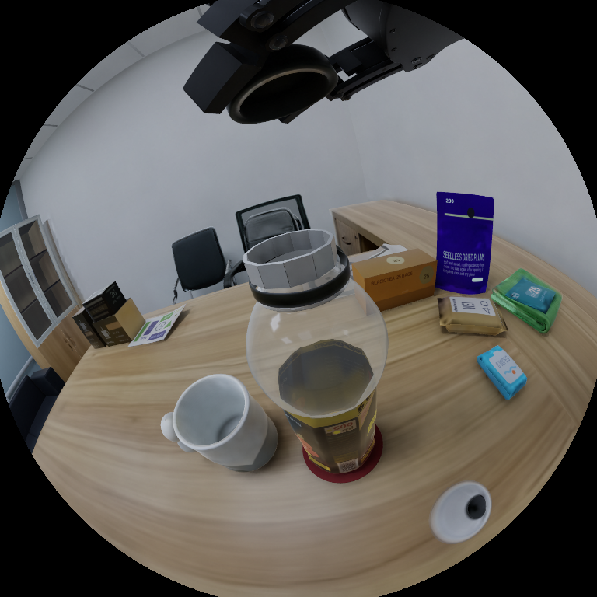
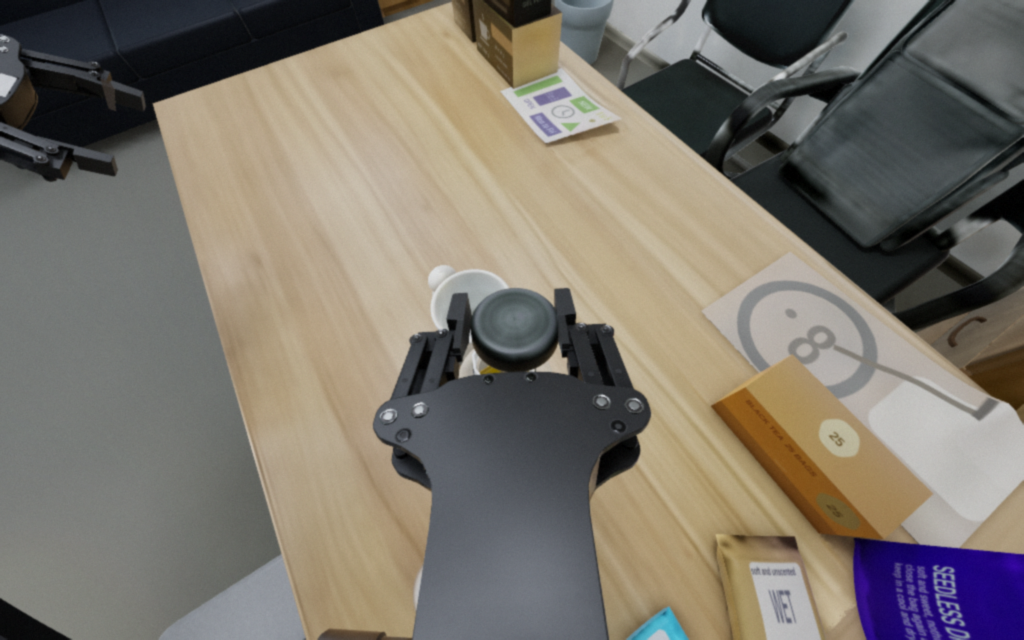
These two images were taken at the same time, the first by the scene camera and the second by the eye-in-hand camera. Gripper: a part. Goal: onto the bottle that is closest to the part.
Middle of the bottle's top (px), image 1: x=287, y=244
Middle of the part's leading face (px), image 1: x=285, y=97
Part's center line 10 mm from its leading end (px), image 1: x=274, y=79
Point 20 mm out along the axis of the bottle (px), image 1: x=273, y=192
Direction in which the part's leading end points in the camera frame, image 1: [0.37, 0.82, 0.43]
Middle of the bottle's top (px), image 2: x=500, y=357
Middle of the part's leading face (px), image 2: x=515, y=334
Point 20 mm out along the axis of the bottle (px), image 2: x=498, y=345
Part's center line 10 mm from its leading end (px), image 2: x=514, y=322
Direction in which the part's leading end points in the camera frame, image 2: [0.02, 0.59, 0.81]
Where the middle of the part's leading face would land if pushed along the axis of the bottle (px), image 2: x=516, y=372
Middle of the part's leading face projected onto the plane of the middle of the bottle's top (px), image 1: x=318, y=233

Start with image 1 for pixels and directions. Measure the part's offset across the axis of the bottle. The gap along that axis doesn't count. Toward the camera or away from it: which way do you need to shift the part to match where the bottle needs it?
Toward

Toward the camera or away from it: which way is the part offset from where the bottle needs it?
Away

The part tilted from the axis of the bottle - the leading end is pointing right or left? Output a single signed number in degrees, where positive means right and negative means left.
9

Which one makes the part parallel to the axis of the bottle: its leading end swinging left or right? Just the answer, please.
Left

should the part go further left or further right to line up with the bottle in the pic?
further left

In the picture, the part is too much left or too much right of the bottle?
Too much right

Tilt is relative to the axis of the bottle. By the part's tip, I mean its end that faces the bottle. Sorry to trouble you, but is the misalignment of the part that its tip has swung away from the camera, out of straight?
No

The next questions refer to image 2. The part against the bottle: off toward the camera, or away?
toward the camera
